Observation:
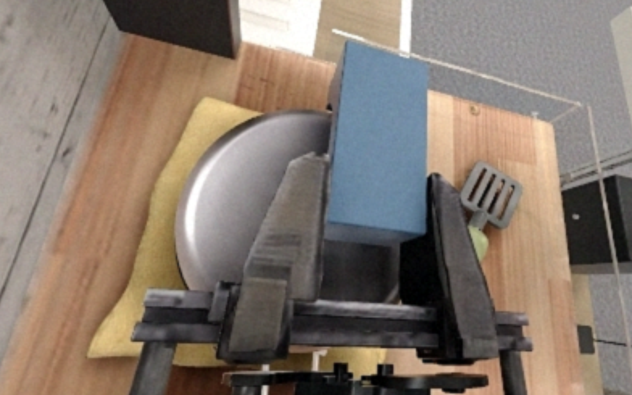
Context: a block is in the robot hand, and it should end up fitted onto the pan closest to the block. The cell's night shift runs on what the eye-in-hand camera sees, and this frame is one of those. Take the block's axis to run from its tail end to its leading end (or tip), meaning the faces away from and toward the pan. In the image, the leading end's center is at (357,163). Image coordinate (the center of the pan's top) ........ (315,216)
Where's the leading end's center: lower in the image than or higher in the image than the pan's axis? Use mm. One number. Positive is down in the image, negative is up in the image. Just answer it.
-21

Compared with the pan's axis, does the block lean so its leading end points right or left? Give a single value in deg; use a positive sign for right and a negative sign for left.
-1

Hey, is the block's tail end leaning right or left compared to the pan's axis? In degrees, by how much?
1° right

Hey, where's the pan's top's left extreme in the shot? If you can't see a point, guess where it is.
(181,207)

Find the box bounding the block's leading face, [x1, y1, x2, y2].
[309, 88, 396, 247]

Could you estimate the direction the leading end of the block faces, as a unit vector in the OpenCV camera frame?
[-0.33, 0.29, 0.90]

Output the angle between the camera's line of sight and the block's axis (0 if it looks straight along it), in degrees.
26

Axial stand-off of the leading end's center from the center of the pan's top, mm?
Hard to tell when looking along the axis: probably 0 to 11 mm. A side view would help.

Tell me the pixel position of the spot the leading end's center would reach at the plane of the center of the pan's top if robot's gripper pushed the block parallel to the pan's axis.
(356,165)
